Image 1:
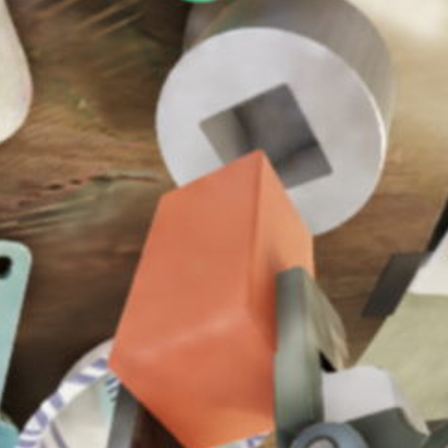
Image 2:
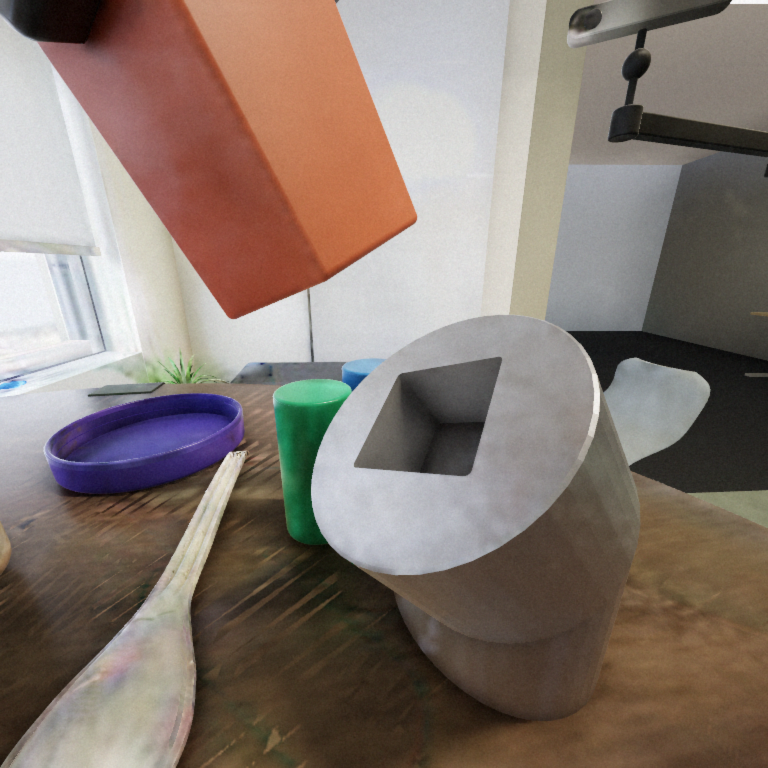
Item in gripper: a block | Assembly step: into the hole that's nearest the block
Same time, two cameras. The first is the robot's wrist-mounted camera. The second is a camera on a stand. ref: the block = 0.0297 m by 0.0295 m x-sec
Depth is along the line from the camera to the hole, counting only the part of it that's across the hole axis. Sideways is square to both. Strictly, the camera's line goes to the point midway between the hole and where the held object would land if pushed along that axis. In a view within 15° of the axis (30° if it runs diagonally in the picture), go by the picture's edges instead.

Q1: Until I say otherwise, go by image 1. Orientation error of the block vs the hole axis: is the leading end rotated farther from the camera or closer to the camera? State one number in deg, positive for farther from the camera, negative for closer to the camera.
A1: 8
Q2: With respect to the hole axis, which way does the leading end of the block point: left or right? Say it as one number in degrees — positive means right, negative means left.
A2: -9
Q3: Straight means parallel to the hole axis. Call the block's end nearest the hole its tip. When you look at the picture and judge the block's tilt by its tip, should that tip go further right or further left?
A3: The tip should go further right.
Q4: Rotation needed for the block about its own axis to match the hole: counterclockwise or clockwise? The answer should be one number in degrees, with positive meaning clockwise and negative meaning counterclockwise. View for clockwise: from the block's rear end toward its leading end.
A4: -1
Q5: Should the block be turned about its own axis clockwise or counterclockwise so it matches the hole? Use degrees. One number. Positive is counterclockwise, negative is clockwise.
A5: 1
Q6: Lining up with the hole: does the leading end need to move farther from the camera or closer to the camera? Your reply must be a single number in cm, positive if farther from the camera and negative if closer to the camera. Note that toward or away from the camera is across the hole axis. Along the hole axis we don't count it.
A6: 0.3
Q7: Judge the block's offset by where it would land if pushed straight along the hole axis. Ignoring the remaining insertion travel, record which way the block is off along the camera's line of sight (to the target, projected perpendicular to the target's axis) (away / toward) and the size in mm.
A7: Toward, 3 mm
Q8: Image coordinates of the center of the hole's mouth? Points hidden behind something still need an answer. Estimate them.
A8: [265, 147]
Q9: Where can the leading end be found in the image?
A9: [237, 216]
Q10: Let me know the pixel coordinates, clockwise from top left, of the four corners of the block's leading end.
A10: [159, 194], [261, 146], [313, 238], [217, 276]
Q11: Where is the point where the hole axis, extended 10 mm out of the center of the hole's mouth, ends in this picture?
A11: [257, 164]
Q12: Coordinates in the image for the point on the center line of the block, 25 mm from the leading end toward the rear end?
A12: [230, 276]
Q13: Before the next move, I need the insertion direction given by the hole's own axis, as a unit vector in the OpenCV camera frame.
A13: [0.26, -0.65, 0.72]
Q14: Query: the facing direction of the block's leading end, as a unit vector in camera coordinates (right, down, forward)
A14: [0.07, -0.62, 0.78]
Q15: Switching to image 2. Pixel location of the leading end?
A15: [324, 271]
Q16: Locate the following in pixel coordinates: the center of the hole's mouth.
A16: [425, 412]
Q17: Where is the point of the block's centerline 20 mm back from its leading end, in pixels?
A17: [264, 158]
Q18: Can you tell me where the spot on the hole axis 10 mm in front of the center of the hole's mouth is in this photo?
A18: [404, 385]
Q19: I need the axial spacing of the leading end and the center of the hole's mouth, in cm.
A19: 4.0
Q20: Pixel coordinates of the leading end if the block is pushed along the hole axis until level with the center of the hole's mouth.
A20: [426, 404]
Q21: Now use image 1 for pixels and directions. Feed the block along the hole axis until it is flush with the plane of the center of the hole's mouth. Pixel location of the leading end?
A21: [271, 141]
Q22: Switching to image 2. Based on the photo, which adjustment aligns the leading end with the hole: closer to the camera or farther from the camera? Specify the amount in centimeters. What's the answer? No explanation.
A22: 0.3 cm closer
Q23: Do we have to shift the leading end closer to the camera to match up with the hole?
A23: Yes
